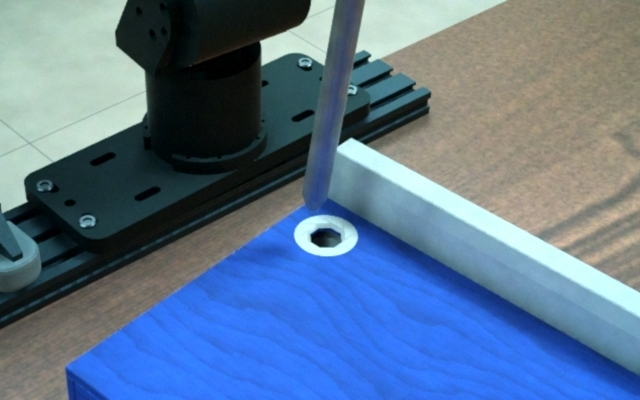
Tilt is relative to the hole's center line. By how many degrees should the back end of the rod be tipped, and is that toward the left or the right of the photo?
6°, toward the left.

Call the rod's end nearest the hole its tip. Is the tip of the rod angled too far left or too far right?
Too far left

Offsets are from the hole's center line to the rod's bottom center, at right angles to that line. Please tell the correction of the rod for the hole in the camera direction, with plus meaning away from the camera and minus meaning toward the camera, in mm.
+2.9 mm

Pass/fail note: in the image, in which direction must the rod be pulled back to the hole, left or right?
Right

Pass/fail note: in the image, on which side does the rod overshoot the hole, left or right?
Left

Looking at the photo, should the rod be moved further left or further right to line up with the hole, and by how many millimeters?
Further right, 4.1 mm

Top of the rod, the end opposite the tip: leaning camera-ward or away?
Away
